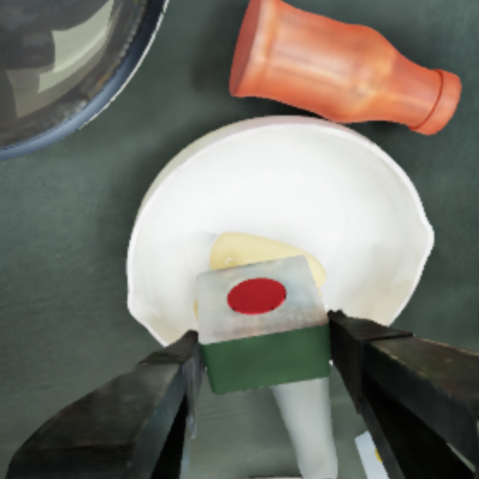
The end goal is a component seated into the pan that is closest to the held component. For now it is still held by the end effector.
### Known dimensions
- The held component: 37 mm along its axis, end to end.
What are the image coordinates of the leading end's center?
(254, 288)

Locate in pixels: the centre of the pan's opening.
(276, 274)

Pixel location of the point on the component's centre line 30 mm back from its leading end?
(264, 345)

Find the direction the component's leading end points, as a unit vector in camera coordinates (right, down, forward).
[-0.06, -0.63, 0.77]

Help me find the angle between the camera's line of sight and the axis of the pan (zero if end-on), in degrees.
35 degrees

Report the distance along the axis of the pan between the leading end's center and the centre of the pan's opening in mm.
22.5 mm

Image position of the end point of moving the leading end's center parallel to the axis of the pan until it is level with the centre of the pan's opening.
(247, 254)

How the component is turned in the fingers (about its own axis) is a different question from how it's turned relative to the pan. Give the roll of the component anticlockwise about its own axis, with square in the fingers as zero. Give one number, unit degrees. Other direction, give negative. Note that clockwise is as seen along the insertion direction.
4

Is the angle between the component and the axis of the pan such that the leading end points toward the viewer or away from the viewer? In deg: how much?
0 degrees

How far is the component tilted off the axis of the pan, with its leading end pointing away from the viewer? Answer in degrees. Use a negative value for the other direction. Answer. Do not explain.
0

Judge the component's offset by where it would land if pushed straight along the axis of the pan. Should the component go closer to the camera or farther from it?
Farther

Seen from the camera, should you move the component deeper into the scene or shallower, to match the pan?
Deeper

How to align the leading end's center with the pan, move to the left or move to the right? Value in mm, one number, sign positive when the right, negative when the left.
9.3

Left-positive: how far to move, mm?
-9.3 mm

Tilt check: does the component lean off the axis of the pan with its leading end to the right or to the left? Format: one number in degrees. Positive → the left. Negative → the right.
0

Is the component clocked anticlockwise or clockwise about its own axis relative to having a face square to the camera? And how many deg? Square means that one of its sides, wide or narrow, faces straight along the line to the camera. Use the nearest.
clockwise, 2 degrees
